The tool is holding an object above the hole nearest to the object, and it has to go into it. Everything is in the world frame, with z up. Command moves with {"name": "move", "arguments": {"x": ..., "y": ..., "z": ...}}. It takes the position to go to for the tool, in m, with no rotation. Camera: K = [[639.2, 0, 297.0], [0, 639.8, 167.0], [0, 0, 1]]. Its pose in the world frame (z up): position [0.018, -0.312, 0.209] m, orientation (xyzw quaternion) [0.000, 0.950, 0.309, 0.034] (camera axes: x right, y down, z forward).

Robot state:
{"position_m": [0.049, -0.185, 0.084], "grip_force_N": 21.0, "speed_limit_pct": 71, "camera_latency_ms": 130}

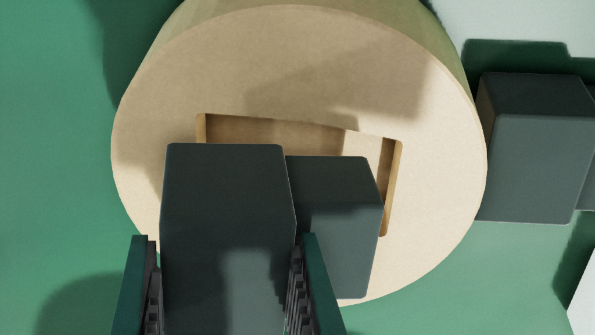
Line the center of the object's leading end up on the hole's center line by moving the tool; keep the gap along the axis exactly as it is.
{"name": "move", "arguments": {"x": 0.040, "y": -0.186, "z": 0.084}}

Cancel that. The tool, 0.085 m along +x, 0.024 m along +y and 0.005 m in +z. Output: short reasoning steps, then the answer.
Now at [0.049, -0.185, 0.084]
Move by [0.085, 0.024, 0.005]
x: 0.049 + 0.085 = 0.134
y: -0.185 + 0.024 = -0.161
z: 0.084 + 0.005 = 0.089
Answer: {"name": "move", "arguments": {"x": 0.134, "y": -0.161, "z": 0.089}}
